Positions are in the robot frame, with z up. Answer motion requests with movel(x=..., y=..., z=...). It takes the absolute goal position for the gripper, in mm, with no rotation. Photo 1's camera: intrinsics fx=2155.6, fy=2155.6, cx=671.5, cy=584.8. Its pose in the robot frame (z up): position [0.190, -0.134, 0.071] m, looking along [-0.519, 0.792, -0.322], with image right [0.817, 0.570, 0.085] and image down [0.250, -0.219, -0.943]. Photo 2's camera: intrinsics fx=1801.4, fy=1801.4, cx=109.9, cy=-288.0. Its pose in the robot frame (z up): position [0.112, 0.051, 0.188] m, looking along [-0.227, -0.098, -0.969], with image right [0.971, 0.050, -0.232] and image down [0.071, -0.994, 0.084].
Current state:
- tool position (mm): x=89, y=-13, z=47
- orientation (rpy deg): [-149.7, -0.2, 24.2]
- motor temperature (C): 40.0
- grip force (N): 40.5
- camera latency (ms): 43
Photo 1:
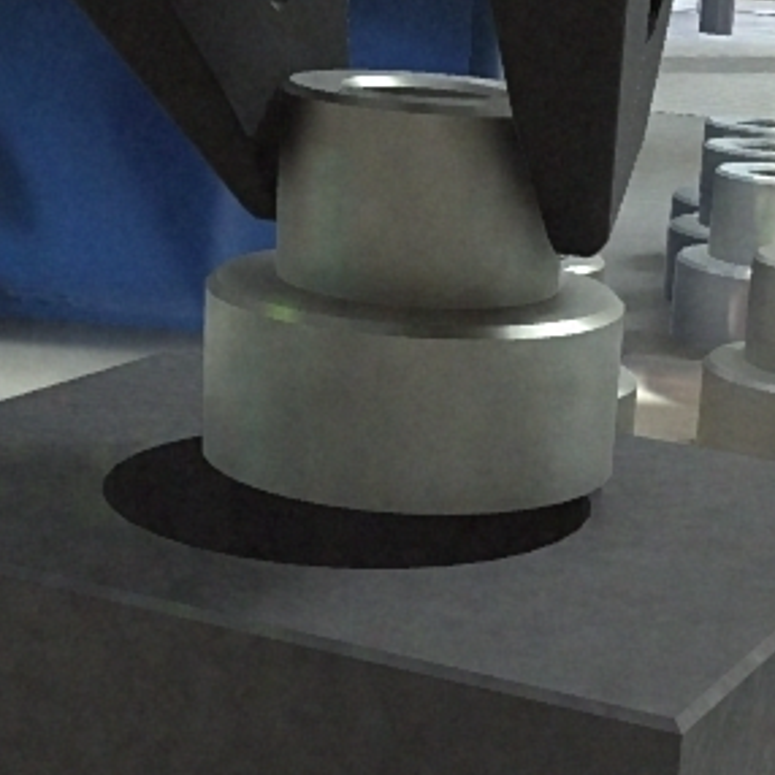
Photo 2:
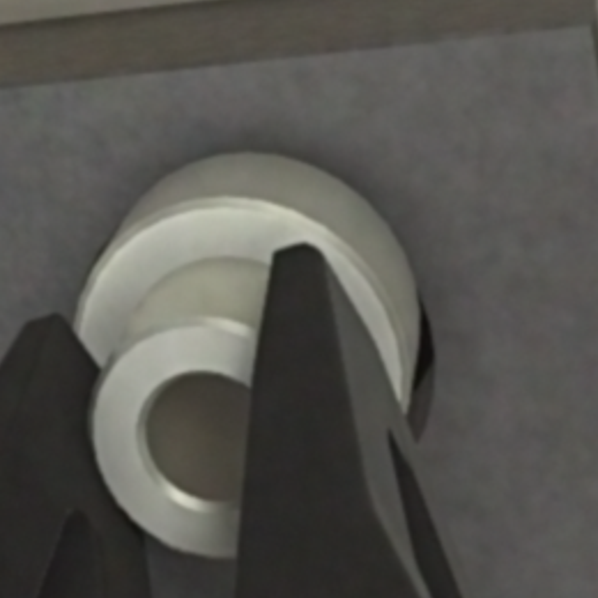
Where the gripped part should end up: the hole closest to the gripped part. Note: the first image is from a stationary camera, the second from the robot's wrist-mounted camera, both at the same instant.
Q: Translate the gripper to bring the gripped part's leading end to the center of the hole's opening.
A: movel(x=88, y=-18, z=45)
